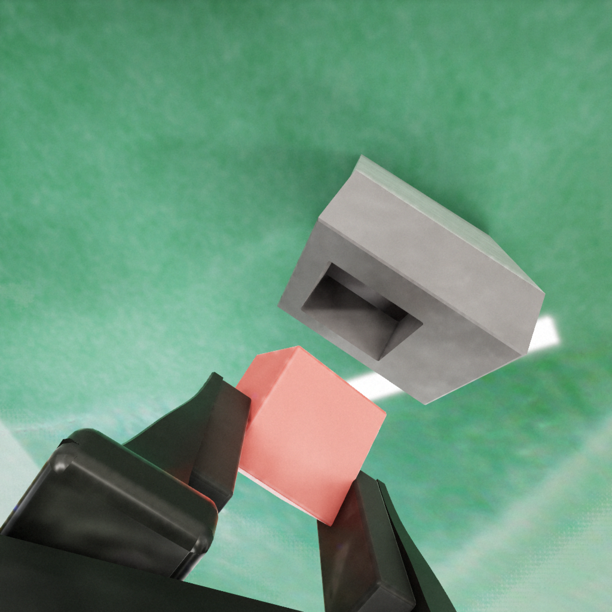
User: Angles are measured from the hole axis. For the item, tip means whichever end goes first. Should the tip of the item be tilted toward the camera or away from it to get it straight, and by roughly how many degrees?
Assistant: Away from the camera, 8°
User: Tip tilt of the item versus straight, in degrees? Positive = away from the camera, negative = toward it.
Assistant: -8°
